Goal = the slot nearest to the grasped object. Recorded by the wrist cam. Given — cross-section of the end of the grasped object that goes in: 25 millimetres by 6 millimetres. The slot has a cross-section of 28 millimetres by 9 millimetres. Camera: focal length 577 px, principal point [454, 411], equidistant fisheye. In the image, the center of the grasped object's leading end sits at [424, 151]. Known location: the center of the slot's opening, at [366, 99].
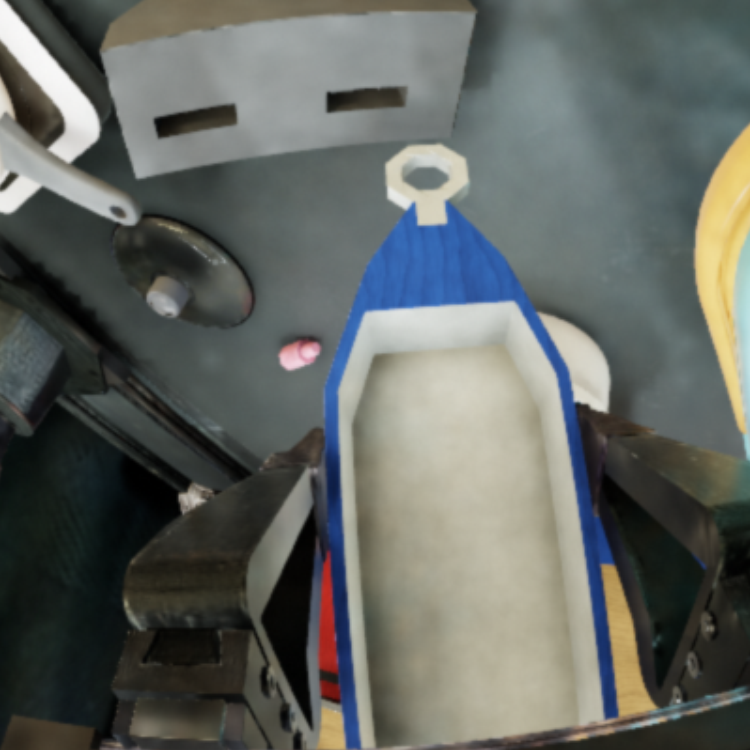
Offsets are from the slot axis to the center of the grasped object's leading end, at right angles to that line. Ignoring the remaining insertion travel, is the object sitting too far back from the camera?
Yes.

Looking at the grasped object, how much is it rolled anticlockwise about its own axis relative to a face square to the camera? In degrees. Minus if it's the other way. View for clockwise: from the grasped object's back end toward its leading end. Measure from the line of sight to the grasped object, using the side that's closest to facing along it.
-3

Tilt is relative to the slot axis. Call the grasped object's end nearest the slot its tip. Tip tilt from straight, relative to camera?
2° toward the camera.

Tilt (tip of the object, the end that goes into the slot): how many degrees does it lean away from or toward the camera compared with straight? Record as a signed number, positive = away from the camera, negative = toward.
-2°

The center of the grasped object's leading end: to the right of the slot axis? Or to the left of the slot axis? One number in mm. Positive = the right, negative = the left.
12.0

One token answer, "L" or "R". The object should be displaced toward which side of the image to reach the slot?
L

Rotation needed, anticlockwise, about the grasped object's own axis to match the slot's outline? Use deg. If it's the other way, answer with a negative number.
-8

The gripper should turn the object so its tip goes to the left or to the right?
So the tip goes to the left.

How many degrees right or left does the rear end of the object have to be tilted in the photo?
11° right.

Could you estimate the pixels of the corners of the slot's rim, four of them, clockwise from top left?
[326, 91], [408, 86], [405, 106], [326, 113]

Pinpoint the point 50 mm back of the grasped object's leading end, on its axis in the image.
[436, 275]

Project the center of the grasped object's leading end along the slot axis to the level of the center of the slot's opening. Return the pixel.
[407, 108]

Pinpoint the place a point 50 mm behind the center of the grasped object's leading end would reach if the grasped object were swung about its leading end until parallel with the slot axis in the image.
[468, 263]
